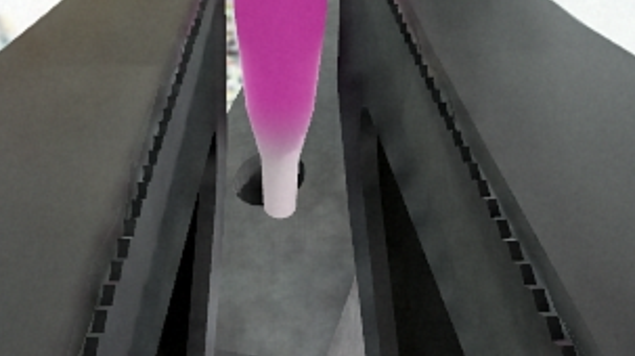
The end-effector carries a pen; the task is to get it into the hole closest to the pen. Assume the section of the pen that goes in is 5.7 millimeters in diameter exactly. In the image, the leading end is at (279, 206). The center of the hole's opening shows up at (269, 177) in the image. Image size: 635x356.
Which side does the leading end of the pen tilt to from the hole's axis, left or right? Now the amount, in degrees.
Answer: Left, 11°
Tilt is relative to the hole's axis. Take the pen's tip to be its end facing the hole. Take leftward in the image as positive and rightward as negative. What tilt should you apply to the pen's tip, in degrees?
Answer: -11°
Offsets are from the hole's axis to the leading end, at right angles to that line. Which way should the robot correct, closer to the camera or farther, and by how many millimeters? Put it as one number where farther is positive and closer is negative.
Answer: +6.8 mm
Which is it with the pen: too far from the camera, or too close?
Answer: Too close to the camera, 6.8 mm.
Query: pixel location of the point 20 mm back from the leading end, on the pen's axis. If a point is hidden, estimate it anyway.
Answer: (280, 28)
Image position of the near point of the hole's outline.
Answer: (276, 203)
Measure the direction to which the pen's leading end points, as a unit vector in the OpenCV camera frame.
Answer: [-0.02, 0.84, 0.54]
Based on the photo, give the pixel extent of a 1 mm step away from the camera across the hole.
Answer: 7.7
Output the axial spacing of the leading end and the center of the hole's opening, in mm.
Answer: 3.1 mm
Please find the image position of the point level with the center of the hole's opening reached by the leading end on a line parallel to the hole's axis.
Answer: (286, 229)
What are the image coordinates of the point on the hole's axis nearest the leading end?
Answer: (262, 154)
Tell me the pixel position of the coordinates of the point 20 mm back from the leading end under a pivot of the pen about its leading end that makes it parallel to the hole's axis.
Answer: (228, 32)
